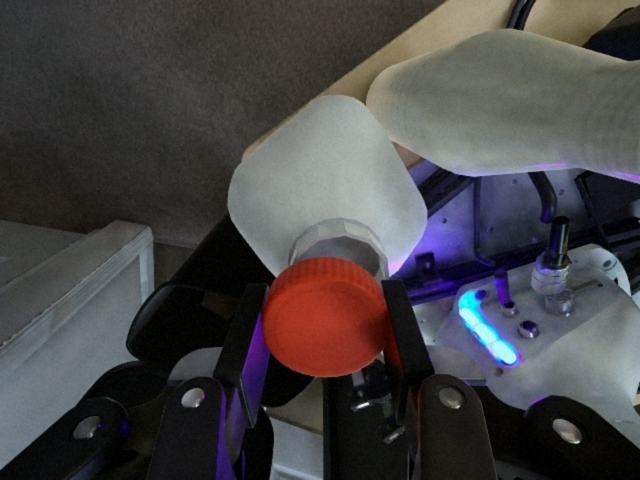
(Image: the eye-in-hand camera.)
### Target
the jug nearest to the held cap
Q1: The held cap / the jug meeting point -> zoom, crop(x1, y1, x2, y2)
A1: crop(240, 180, 470, 410)
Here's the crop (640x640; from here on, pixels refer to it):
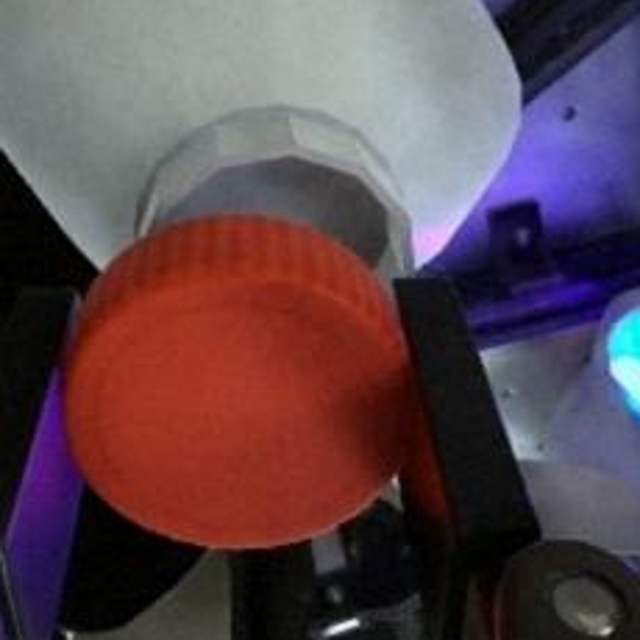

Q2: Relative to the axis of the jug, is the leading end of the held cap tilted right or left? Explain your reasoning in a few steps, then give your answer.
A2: Leading end at [237, 351]
10 mm back along its center line: [236, 406]
If it were straight, that would be at [240, 407]
The difference has a component of 4.5 px left
At about 8.92 px/mm, that's 4.5 / 8.92 = 0.5 mm
Its rear end leans asin(0.5 / 10) = 3° that way, so its leading end points right
Answer: right

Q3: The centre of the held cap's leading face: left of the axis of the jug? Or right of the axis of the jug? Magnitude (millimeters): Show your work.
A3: Leading end at [237, 351], jug at [278, 273]
Gap along the axis ≈ 3.3 mm
Pushed straight on, it lands at [236, 334]
Its miss has a component of 47.8 px left
Scale that way ≈ 8.06 px/mm
Offset = 47.8 / 8.06 = 5.9 mm
Answer: 5.9 mm left

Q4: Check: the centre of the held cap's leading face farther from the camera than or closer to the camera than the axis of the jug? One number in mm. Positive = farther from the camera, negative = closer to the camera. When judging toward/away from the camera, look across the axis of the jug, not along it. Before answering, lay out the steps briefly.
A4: Leading end at [237, 351], jug at [278, 273]
Gap along the axis ≈ 3.3 mm
Pushed straight on, it lands at [236, 334]
Its miss has a component of 56.4 px farther from the camera
Scale that way ≈ 6.68 px/mm
Offset = 56.4 / 6.68 = 8.4 mm
Answer: +8.4

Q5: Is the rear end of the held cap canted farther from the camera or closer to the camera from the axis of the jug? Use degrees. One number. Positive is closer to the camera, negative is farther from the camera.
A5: +1
